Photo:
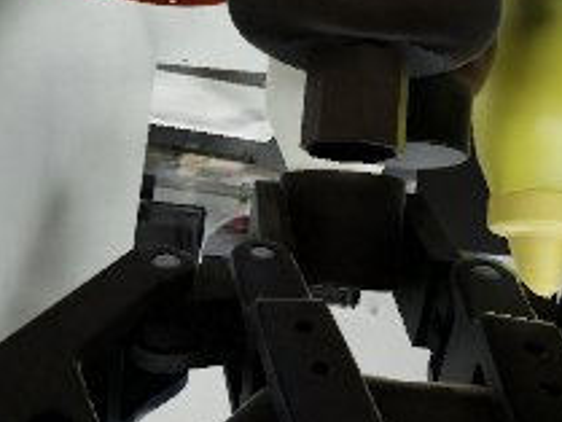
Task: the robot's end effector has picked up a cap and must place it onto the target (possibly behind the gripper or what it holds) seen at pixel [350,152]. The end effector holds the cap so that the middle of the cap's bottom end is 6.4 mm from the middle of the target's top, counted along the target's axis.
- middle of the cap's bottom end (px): [341, 177]
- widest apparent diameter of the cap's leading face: 126 px
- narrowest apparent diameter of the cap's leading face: 16 px
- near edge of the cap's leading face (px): [342, 169]
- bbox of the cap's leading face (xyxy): [280, 168, 406, 186]
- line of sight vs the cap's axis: 82.6°
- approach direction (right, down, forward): [0.12, -0.98, 0.18]
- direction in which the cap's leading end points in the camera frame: [0.09, -0.99, 0.11]
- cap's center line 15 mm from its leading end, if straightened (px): [337, 238]
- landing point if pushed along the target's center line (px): [343, 152]

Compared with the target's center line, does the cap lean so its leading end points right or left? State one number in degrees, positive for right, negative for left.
-0.5

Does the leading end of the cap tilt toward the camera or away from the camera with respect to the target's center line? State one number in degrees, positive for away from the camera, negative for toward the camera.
-4.2

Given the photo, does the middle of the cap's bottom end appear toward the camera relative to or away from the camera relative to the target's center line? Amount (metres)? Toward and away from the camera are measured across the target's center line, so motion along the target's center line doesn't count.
Unclear from this view: probably between 0.0020 m toward and 0.0100 m away. A closer look or another angle would help.

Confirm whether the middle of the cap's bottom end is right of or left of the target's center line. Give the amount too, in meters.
0.0017 m left
